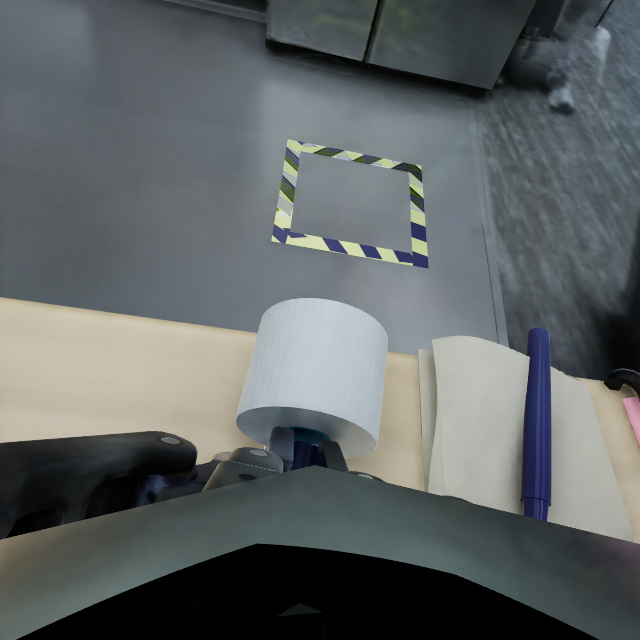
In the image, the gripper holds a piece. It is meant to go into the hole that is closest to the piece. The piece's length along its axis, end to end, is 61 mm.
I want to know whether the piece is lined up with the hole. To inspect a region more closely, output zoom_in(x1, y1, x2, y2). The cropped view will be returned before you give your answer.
zoom_in(260, 390, 360, 490)
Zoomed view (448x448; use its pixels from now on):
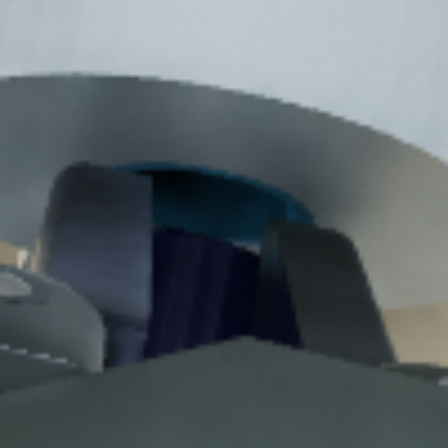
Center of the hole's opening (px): (203, 204)
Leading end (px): (194, 257)
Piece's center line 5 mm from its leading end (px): (181, 329)
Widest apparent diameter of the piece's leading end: 170 px
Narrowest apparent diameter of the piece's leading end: 46 px
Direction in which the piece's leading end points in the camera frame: [0.16, -0.85, 0.50]
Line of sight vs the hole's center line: 71°
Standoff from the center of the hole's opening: 2.8 mm
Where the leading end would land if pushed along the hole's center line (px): (201, 218)
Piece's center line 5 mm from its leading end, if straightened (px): (181, 328)
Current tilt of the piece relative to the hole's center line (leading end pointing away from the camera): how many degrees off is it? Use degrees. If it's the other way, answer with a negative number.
-2
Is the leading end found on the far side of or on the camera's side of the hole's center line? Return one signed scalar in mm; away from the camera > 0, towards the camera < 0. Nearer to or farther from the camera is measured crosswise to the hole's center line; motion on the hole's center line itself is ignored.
2.9
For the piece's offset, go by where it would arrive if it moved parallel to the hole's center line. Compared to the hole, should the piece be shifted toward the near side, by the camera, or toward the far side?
Toward the near side, 2.9 mm.
